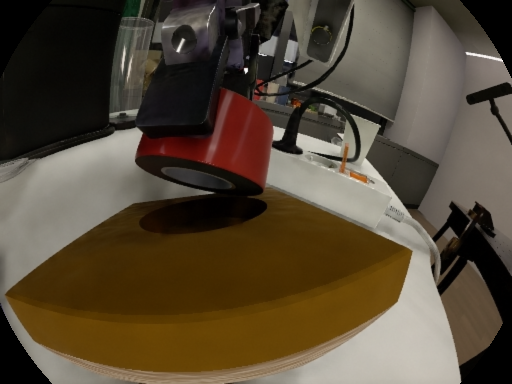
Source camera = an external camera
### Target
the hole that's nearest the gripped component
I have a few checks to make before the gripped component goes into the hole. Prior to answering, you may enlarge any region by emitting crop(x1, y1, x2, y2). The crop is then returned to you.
crop(60, 20, 320, 280)
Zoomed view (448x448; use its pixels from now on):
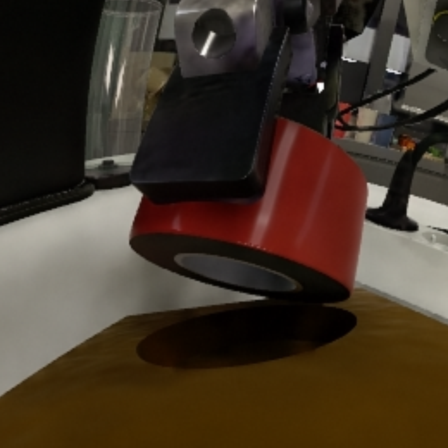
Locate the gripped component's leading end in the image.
(237, 275)
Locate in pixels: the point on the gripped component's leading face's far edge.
(231, 290)
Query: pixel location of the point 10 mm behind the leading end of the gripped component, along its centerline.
(248, 234)
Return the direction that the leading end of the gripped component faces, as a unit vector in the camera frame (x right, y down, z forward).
[-0.18, 0.97, -0.19]
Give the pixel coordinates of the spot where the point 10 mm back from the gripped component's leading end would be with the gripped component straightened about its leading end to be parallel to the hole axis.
(233, 231)
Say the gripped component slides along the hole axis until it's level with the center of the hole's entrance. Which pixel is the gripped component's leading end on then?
(245, 331)
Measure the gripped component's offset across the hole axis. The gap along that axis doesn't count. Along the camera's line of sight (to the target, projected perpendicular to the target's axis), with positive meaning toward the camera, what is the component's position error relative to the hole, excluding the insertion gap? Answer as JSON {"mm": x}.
{"mm": 3.2}
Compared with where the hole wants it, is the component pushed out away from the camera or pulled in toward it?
Pulled in
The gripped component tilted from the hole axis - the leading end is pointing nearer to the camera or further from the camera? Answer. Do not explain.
nearer
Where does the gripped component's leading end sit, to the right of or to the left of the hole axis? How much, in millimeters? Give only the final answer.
left, 0.2 mm
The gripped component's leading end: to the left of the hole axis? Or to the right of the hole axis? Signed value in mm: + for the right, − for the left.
-0.2
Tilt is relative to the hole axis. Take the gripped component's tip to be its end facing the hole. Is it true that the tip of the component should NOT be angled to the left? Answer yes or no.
yes
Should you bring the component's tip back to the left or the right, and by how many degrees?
The right, 20.3°
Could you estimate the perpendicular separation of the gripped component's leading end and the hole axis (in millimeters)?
3.2 mm
